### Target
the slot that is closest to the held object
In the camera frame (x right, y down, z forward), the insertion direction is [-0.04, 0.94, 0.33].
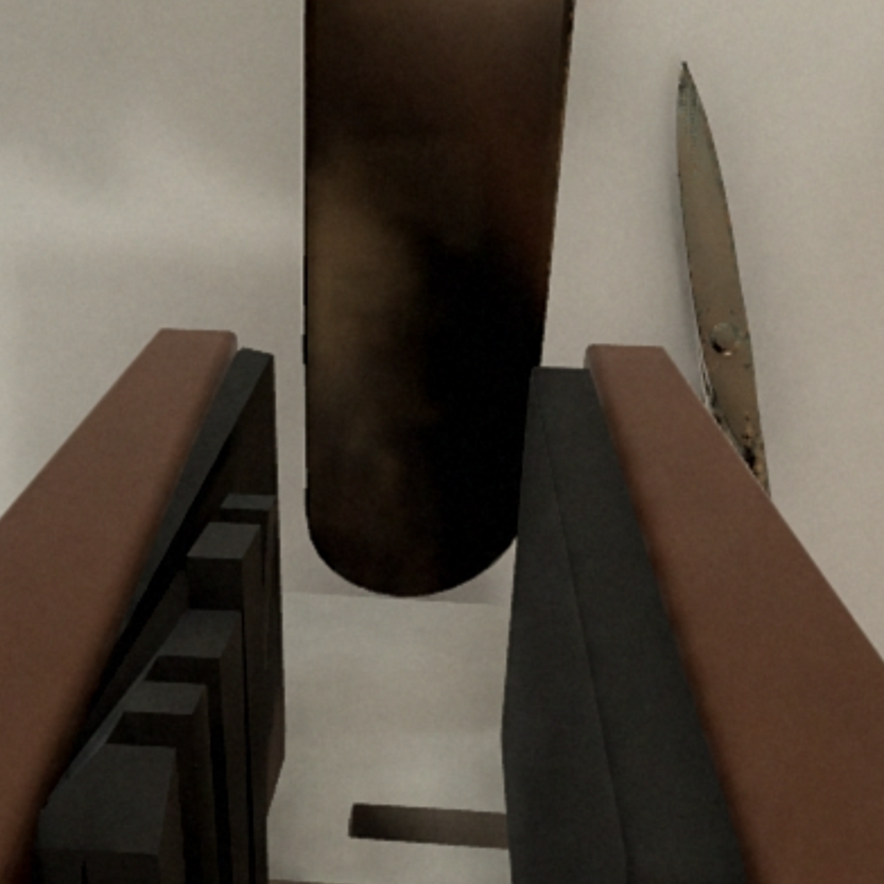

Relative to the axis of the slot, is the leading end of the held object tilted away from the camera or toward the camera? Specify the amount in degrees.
14 degrees away
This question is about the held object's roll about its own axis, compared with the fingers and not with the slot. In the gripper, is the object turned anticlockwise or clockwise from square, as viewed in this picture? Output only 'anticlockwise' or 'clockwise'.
anticlockwise
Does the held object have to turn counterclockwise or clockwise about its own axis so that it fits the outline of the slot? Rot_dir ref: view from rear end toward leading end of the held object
Clockwise
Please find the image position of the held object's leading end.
(411, 585)
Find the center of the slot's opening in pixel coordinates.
(457, 827)
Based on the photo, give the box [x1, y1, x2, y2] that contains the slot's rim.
[346, 802, 569, 854]
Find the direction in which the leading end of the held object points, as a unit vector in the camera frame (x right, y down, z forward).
[-0.03, 0.84, 0.55]
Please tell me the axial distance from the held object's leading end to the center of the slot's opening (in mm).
17.3
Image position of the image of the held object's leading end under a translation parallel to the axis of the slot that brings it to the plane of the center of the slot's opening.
(400, 825)
